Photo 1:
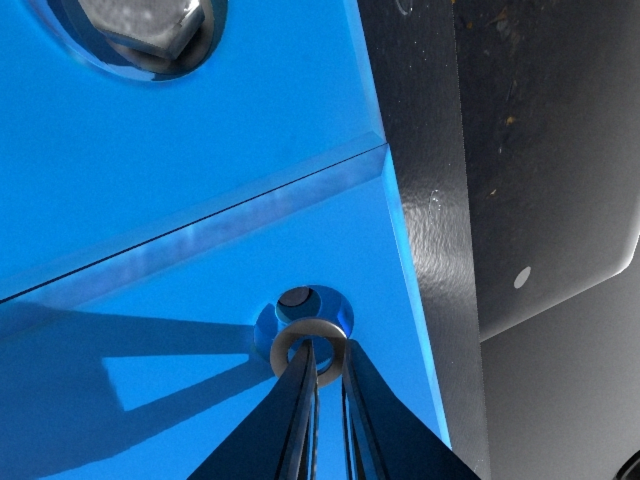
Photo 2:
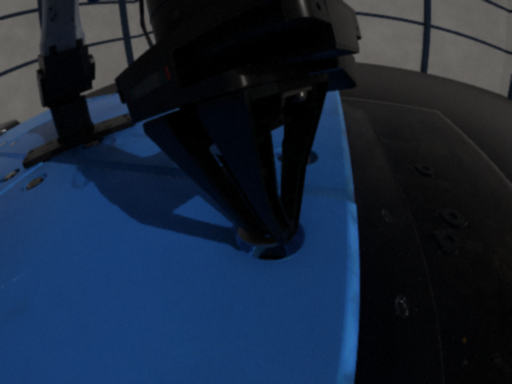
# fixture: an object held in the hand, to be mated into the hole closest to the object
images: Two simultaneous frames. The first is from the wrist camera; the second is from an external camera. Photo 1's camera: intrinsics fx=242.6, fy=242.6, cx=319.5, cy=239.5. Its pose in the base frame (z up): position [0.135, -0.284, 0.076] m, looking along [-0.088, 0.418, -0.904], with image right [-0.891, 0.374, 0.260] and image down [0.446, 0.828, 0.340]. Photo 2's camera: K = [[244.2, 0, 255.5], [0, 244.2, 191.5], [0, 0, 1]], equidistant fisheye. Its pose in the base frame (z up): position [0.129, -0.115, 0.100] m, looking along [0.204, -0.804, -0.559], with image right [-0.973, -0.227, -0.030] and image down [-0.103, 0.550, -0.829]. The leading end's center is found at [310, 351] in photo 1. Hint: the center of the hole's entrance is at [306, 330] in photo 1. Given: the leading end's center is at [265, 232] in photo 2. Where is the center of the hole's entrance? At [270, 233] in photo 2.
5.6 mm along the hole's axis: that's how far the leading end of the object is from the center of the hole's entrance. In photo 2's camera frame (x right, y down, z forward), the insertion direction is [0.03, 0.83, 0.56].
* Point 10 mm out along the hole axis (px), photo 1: [312, 349]
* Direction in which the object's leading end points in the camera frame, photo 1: [-0.11, -0.20, 0.97]
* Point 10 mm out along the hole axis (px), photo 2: [270, 220]
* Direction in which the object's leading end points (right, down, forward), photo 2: [0.06, 0.93, 0.37]
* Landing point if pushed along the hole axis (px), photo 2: [265, 239]
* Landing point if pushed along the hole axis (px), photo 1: [307, 341]

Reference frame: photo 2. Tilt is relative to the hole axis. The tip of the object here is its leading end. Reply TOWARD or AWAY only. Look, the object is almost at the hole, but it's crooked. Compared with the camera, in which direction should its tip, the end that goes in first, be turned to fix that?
AWAY

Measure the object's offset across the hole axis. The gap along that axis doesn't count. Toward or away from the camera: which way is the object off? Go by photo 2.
Toward the camera
